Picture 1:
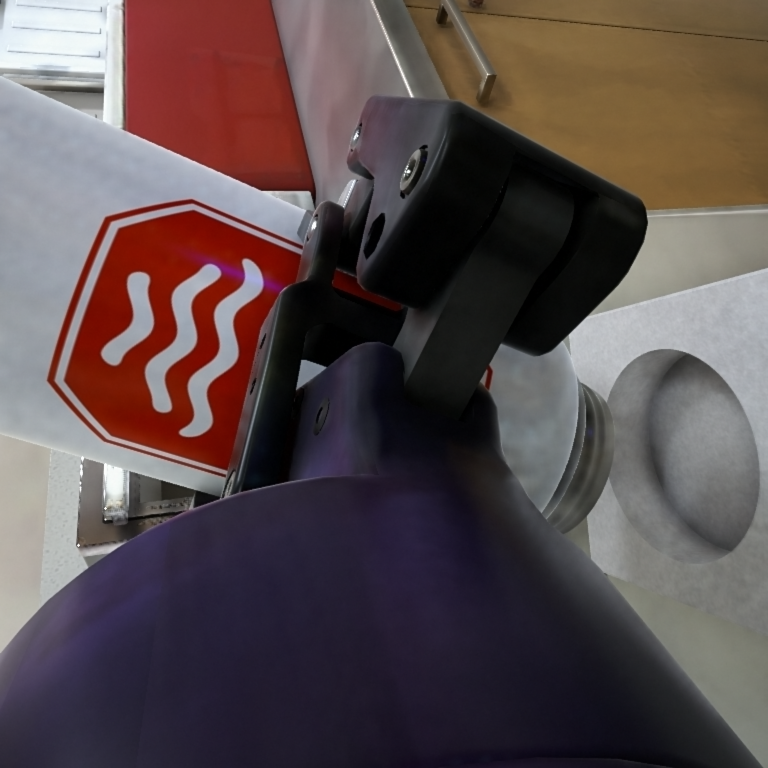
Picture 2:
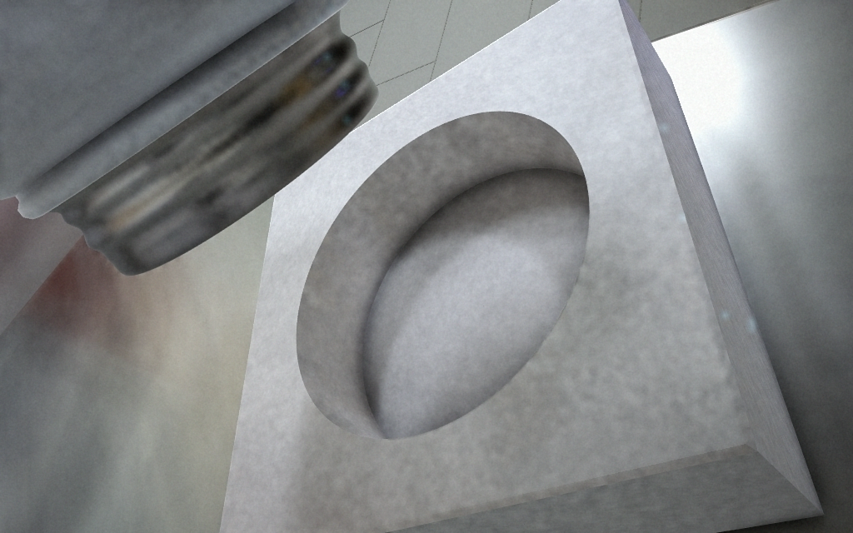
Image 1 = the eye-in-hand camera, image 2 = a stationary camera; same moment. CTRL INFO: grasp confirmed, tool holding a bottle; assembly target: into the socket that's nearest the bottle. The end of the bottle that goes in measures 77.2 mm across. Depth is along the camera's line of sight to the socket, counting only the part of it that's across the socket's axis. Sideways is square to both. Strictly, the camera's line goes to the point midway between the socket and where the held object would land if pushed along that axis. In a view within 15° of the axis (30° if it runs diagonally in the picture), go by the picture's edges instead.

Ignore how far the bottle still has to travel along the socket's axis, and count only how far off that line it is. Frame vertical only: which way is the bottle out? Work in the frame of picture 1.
Toward the top
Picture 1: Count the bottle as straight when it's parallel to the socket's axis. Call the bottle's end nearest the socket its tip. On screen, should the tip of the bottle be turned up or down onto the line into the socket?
up
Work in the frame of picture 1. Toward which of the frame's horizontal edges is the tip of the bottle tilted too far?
Toward the bottom edge
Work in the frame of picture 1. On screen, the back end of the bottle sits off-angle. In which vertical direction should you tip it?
Down
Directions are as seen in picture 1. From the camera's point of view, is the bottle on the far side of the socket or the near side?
The far side
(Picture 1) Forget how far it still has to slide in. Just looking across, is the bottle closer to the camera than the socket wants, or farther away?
farther away
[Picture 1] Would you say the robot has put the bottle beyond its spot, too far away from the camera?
Yes
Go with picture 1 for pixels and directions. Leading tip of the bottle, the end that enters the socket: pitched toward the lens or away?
Away
